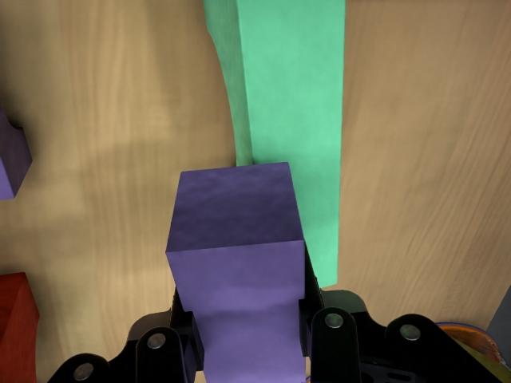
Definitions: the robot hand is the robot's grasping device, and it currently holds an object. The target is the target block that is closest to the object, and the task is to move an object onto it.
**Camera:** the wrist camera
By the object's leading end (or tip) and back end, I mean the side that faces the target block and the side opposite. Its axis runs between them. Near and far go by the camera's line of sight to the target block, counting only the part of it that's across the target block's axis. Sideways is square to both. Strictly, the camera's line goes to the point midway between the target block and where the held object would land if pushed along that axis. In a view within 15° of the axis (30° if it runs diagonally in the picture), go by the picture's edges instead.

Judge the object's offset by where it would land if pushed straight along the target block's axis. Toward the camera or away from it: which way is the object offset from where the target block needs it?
Away
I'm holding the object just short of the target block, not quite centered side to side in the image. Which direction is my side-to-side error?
Leftward.
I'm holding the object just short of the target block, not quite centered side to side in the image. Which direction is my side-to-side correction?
Rightward.
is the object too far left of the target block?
yes
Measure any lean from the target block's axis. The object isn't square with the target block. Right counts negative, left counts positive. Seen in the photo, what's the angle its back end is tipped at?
14°
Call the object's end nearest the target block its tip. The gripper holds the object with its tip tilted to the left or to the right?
The tip is tilted to the right.
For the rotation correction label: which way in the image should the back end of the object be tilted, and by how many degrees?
Right, 14°
